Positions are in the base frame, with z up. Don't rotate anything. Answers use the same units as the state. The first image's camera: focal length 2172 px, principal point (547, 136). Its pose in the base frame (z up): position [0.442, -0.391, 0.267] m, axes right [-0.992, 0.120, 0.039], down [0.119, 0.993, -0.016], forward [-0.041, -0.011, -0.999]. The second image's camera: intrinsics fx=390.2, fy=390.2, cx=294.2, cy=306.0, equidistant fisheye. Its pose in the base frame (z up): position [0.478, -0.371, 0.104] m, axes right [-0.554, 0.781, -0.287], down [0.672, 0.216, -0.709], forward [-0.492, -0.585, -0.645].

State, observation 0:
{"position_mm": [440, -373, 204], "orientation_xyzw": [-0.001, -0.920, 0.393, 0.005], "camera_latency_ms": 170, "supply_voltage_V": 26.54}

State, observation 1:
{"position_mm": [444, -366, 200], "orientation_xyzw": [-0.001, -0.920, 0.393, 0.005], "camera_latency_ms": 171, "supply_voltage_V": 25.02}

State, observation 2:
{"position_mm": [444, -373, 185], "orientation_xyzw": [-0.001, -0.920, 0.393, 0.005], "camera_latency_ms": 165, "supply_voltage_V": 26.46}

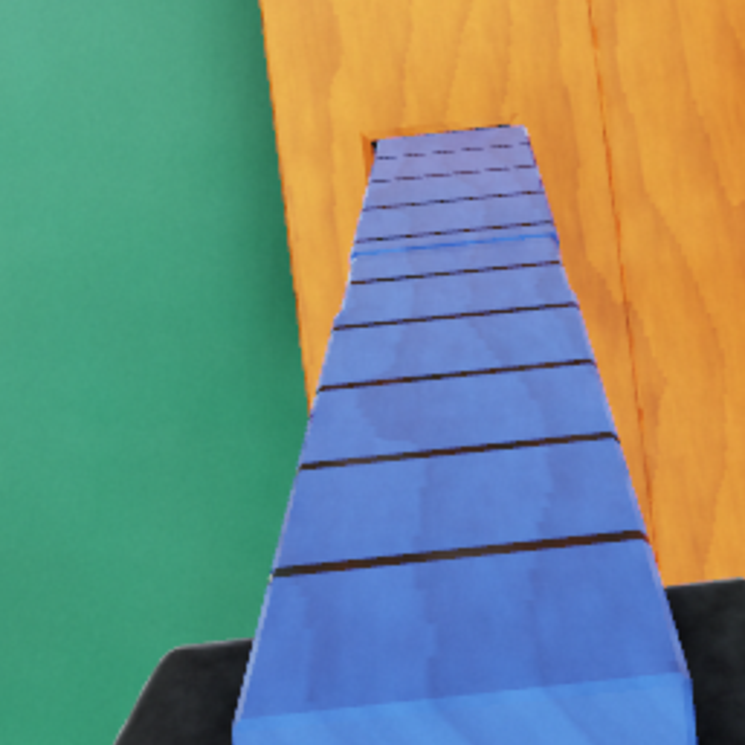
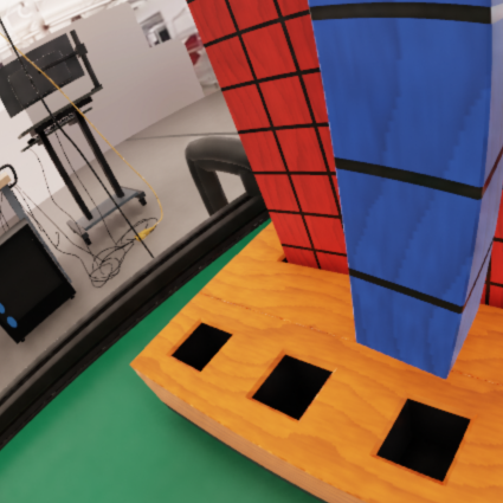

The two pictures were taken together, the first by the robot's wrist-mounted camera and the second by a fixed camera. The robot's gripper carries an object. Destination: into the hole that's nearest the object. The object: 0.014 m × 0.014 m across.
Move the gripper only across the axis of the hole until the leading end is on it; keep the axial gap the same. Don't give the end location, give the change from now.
[1, 0, 0]
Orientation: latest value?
[-0.001, -0.920, 0.393, 0.005]
